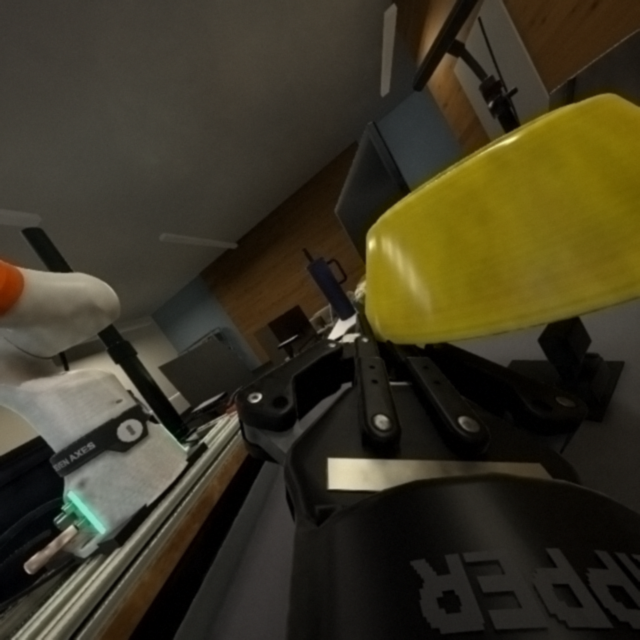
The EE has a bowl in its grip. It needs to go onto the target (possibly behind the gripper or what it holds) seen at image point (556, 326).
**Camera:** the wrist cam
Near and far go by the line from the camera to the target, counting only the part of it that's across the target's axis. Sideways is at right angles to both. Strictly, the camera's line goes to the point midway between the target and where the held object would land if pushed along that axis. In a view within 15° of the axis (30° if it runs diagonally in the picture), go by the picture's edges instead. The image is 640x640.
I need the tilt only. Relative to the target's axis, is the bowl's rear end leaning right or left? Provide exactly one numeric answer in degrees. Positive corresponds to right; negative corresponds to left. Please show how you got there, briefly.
Bottom at (492, 278)
50 mm back along its center line: (465, 204)
If it were straight, that would be at (454, 210)
The difference has a component of 11.9 px right
At about 2.01 px/mm, that's 11.9 / 2.01 = 5.9 mm
Its rear end leans asin(5.9 / 50) = 7° that way, so its bottom points left
=> 7

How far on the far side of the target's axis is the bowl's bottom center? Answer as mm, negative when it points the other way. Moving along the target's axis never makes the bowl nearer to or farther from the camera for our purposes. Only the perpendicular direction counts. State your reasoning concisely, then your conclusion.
Bottom at (492, 278), target at (556, 326)
Gap along the axis ≈ 54.7 mm
Pushed straight on, it lands at (531, 347)
Its miss has a component of 14.4 px toward the camera
Scale that way ≈ 0.78 px/mm
Offset = 14.4 / 0.78 = 18.5 mm
=> -18.5
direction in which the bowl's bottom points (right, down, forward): [0.43, 0.89, 0.12]
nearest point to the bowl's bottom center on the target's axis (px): (519, 258)
